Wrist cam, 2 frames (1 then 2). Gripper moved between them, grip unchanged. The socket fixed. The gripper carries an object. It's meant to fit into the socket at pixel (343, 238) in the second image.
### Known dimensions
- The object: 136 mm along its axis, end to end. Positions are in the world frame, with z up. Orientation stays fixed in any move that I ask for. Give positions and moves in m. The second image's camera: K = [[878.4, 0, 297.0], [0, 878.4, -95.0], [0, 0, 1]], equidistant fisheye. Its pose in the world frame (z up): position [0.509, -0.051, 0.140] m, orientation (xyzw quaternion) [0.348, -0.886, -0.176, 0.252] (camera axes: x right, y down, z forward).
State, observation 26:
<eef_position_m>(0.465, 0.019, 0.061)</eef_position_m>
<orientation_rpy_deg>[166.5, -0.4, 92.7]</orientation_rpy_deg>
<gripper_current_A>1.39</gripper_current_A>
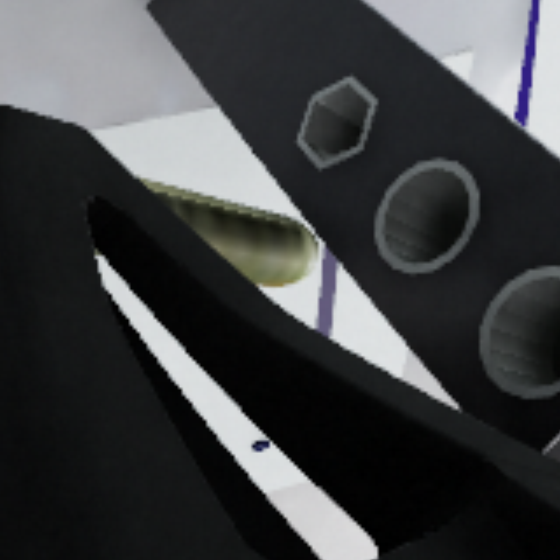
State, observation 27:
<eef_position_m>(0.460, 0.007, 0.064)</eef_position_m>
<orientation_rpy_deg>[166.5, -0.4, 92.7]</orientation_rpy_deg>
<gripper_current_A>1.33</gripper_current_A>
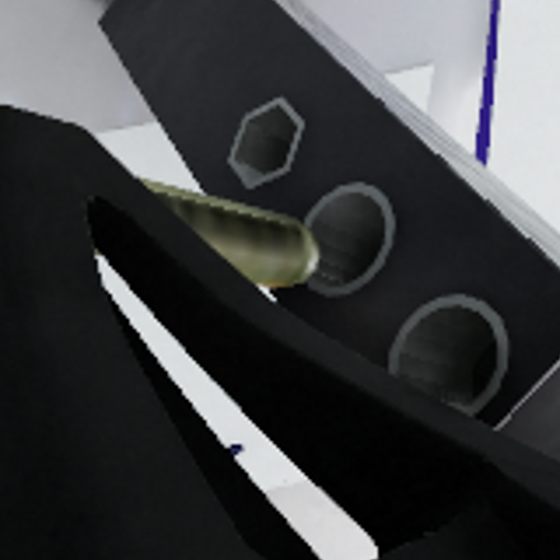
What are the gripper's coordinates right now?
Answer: (0.460, 0.007, 0.064)
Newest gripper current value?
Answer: 1.33 A
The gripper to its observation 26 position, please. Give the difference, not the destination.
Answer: (0.005, 0.012, -0.003)
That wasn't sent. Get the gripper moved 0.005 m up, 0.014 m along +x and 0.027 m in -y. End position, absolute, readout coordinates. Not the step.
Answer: (0.474, -0.020, 0.069)
